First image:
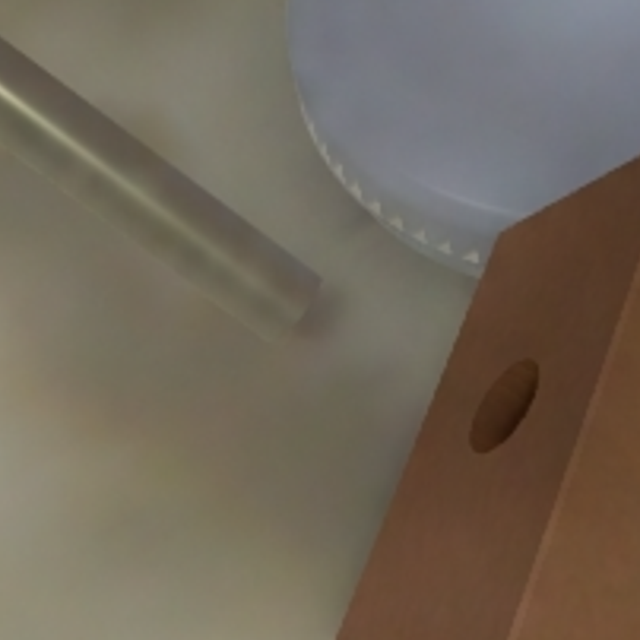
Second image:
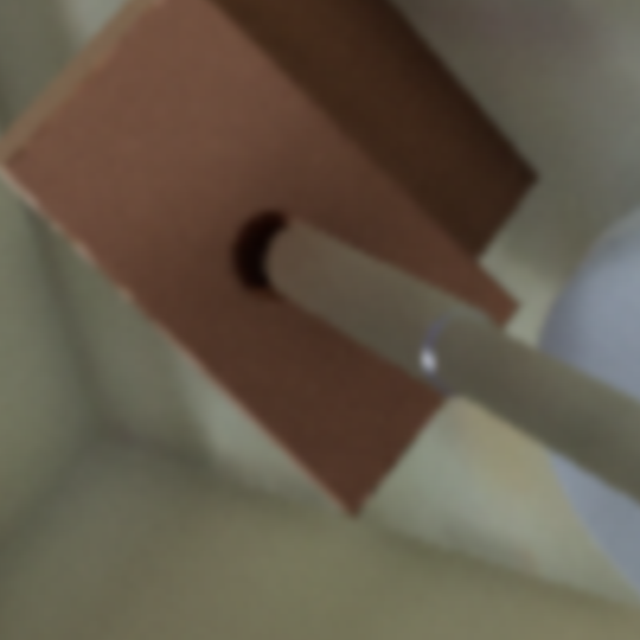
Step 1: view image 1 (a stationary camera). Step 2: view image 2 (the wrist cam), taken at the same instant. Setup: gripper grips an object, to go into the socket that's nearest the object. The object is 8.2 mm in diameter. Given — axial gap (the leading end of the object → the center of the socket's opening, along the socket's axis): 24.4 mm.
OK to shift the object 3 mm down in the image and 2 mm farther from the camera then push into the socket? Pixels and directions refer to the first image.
No. That move goes the wrong way. Tilt the object's back end 5.1° down in the image and 2.7° closer to the camera, pivoting on its leading end. Move the object 3 mm up in the image and 2 mm farther from the camera. Then slide it straight in.
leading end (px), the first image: (295, 309)
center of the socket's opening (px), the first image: (503, 406)
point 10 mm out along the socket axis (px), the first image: (423, 356)
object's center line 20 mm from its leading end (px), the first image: (131, 188)
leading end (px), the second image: (298, 261)
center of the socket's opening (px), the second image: (274, 255)
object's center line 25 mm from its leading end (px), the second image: (372, 302)
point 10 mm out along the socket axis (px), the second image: (292, 263)
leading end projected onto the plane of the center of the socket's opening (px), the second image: (252, 241)
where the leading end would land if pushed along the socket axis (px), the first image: (496, 432)

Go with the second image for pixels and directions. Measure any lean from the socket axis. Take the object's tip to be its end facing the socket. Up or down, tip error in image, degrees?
Up 3.8°

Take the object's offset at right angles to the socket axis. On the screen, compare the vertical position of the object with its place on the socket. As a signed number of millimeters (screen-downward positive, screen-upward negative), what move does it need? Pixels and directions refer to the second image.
+2 mm

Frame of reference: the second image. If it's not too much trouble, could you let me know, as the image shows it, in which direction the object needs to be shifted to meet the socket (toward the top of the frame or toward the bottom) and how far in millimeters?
Toward the bottom of the frame, 2 mm

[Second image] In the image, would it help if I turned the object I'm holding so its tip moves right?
Yes

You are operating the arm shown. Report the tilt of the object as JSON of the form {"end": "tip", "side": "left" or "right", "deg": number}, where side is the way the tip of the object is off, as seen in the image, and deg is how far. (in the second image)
{"end": "tip", "side": "left", "deg": 4.3}
